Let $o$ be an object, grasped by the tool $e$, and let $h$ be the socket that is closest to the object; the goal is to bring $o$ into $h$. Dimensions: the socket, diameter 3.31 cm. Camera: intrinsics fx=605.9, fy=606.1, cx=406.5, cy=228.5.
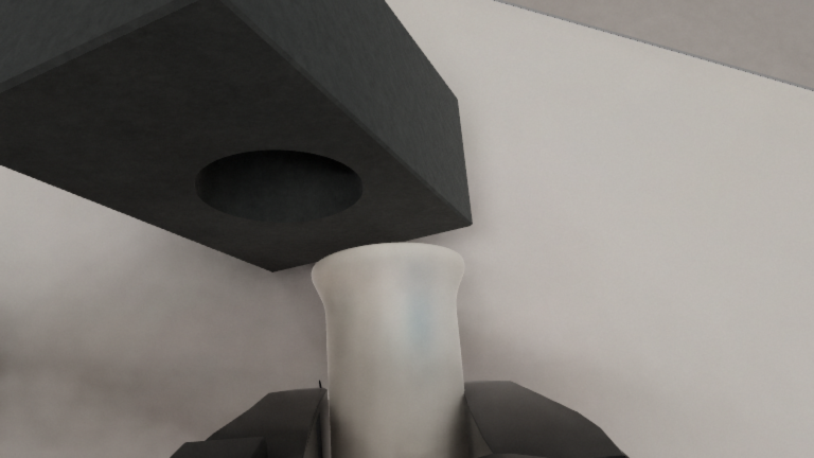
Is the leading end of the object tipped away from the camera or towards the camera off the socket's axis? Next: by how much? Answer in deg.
Towards, 1°

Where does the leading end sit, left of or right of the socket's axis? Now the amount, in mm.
Right, 20.6 mm

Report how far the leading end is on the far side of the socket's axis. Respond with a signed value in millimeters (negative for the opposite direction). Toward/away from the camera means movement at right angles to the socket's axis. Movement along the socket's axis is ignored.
0.0
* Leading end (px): (388, 266)
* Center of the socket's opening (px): (281, 190)
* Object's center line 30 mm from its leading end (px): (399, 427)
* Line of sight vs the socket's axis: 64°
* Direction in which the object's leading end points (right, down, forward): [-0.08, -0.93, 0.35]
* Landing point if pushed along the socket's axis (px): (383, 188)
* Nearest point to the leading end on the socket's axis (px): (280, 270)
